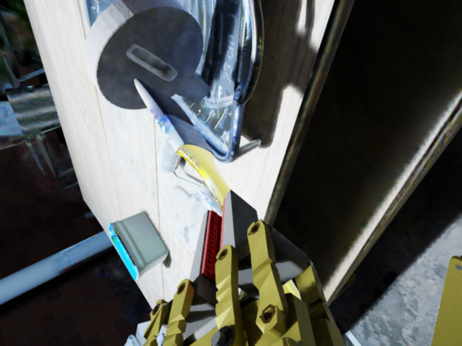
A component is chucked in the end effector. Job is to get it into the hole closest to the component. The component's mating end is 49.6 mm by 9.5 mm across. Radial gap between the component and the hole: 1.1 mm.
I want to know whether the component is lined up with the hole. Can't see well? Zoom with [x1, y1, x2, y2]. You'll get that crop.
[70, 0, 310, 240]
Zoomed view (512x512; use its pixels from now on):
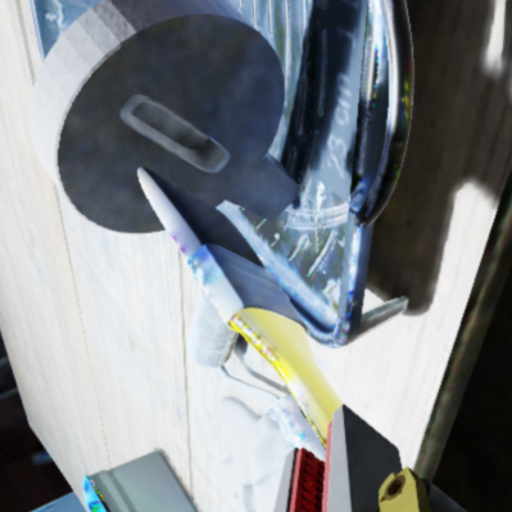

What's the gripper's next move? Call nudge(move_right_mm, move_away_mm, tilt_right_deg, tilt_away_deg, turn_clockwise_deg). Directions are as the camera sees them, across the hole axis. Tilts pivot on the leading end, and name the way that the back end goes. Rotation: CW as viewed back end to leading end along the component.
nudge(12.6, -6.7, 4, 0, -2)

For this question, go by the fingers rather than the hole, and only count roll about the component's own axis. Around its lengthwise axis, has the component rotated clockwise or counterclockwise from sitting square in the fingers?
clockwise
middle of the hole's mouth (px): (180, 137)
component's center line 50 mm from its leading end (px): (246, 290)
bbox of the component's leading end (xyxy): [138, 166, 218, 215]
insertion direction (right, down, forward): [-0.58, -0.73, 0.35]
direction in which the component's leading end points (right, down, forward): [-0.53, -0.77, 0.35]
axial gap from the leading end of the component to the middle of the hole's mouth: 14.8 mm
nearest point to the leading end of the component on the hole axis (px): (200, 162)
